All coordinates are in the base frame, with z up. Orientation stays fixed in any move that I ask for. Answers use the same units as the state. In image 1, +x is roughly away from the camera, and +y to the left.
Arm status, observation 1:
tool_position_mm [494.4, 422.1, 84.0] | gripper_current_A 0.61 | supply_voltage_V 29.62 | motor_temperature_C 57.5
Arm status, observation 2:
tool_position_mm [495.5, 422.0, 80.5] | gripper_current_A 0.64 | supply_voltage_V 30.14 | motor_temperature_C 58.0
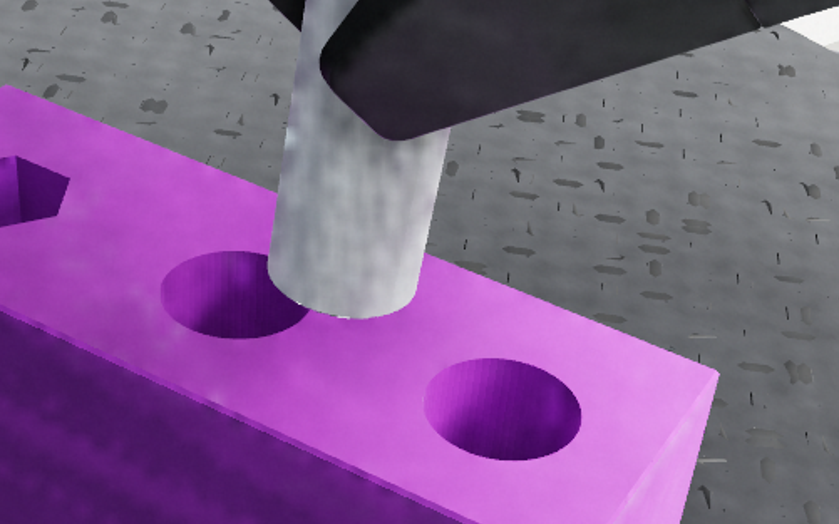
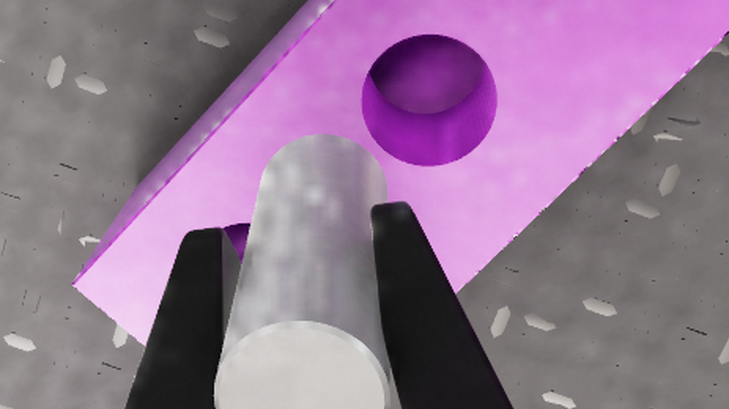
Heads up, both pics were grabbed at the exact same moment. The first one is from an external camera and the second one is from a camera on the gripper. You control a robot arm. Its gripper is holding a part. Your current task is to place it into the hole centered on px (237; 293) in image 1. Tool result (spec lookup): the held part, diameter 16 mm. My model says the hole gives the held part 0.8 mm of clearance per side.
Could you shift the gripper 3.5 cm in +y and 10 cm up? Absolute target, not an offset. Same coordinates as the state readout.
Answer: [495.5, 457.0, 180.5]

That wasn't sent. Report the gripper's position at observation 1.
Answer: [494.4, 422.1, 84.0]
